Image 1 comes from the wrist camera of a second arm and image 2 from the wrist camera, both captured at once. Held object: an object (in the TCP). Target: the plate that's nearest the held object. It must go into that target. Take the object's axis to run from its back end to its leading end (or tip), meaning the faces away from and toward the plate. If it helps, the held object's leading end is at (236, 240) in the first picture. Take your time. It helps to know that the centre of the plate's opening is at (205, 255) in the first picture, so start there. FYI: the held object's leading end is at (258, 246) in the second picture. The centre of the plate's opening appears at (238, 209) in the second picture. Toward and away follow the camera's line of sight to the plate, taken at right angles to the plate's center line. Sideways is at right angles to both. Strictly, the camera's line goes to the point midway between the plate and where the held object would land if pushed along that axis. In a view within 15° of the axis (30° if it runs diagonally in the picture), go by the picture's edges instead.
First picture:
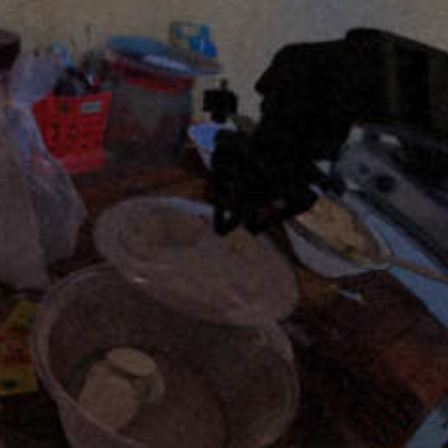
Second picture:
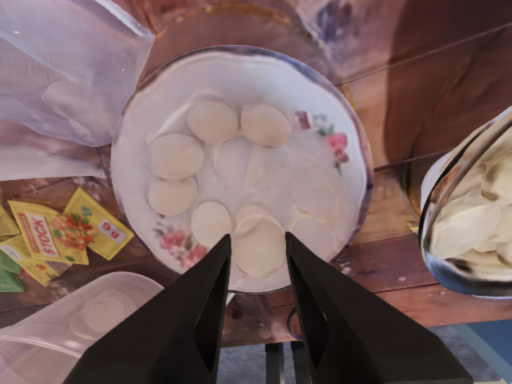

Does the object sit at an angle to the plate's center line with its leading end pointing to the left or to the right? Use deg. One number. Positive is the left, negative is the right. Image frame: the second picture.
1.9
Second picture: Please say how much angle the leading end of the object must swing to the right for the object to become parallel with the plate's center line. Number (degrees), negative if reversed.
1.9
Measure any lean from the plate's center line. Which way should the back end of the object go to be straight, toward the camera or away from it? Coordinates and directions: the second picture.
Toward the camera, by 7.3°.
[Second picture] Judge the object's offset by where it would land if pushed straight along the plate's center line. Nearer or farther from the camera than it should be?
farther
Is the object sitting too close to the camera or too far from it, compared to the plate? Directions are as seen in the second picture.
Too far
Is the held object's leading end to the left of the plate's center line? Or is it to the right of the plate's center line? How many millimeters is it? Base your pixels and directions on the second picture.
Right, 22.5 mm
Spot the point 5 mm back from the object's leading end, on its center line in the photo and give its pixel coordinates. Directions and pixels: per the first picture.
(238, 237)
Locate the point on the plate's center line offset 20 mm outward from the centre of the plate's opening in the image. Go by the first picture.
(210, 239)
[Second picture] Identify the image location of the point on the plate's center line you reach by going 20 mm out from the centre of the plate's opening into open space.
(233, 221)
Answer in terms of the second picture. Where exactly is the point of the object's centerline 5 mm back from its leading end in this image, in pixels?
(258, 251)
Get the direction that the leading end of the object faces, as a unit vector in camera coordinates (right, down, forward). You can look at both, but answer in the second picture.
[0.06, -0.46, 0.89]
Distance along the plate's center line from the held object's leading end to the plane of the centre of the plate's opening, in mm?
29.0 mm
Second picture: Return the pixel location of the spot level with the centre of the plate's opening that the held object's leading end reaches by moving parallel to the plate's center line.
(259, 225)
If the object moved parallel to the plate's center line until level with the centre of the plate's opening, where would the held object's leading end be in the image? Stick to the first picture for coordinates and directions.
(228, 262)
